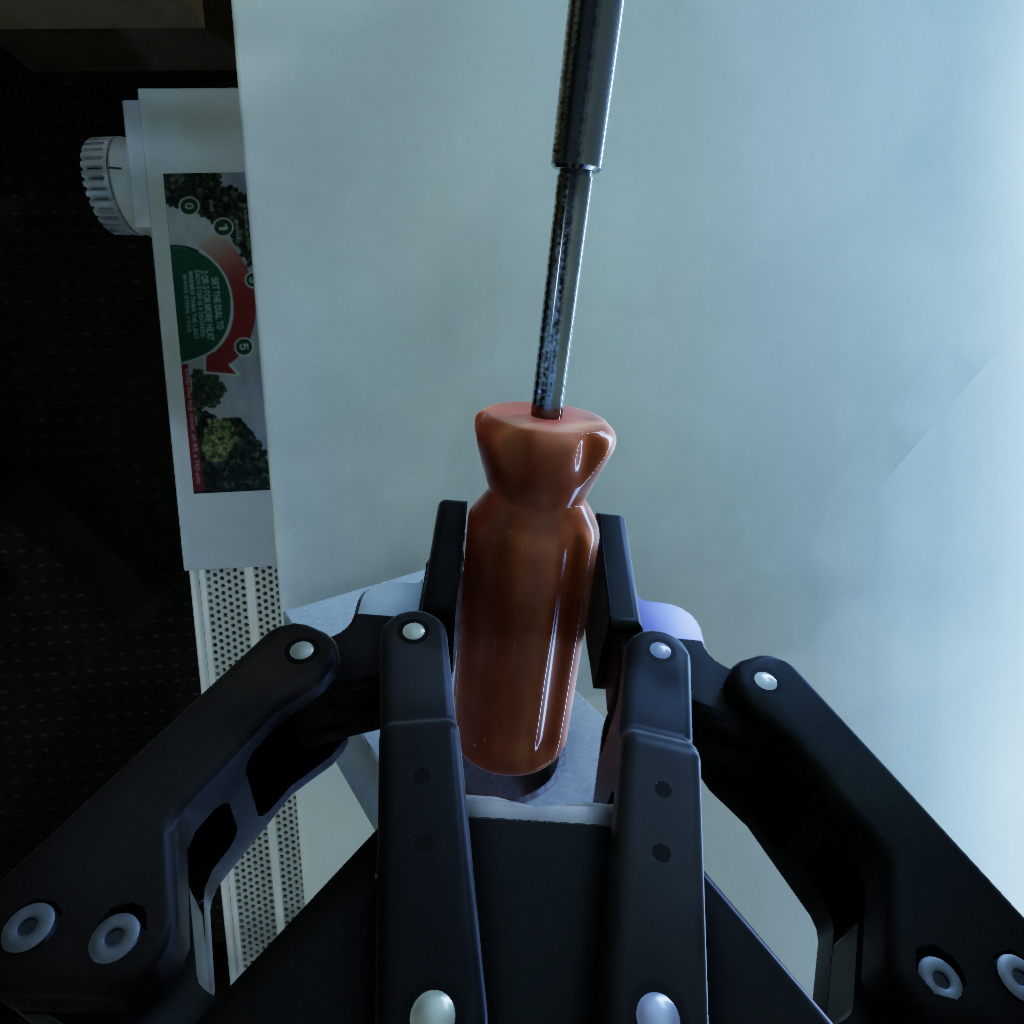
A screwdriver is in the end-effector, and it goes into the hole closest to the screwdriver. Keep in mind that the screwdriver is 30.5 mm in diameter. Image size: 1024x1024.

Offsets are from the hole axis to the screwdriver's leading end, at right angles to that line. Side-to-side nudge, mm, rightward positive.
-1.8 mm

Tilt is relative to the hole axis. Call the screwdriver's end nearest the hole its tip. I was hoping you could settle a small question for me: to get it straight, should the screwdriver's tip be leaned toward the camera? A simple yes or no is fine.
No

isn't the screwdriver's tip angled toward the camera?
yes

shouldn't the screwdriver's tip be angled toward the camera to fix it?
no
